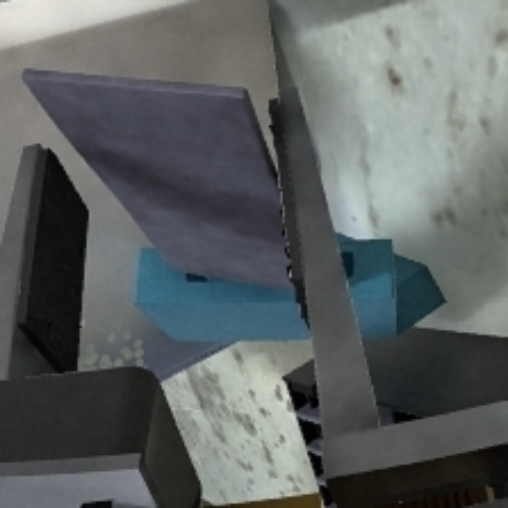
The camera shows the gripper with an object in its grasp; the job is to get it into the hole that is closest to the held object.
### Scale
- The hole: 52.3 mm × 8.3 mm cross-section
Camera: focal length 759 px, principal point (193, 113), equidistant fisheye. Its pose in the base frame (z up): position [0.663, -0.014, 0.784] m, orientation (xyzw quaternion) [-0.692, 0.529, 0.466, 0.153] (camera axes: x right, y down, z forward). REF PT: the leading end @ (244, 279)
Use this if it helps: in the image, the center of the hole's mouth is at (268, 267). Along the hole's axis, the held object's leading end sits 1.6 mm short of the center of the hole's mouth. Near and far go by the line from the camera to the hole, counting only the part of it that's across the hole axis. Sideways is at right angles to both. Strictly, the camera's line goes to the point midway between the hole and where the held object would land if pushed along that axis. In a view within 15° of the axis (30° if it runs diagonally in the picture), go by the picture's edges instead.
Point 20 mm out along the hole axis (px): (256, 244)
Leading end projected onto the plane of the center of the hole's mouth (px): (245, 281)
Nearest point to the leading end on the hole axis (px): (267, 265)
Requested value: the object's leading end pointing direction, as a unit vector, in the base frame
[-0.85, 0.21, -0.49]
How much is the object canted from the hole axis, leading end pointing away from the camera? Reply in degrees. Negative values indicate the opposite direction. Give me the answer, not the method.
-1
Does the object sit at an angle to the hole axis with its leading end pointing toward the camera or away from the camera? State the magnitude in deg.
1° toward
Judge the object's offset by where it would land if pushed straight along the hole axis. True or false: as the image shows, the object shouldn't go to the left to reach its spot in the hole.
True
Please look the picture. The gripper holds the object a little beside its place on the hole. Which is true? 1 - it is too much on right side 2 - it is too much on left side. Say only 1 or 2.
2
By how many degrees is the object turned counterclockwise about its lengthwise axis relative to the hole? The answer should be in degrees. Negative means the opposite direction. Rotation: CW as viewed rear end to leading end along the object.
-11
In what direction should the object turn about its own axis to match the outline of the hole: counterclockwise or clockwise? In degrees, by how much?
11° counterclockwise
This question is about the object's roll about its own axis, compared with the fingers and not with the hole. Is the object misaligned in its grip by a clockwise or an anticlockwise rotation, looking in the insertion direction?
Clockwise
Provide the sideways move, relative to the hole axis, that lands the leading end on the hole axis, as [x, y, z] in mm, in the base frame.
[3.5, -2.2, -6.9]
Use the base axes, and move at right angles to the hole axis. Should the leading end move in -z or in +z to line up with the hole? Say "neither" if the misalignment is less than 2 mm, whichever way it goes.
-z
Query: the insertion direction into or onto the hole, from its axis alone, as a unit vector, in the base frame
[-0.84, 0.23, -0.49]
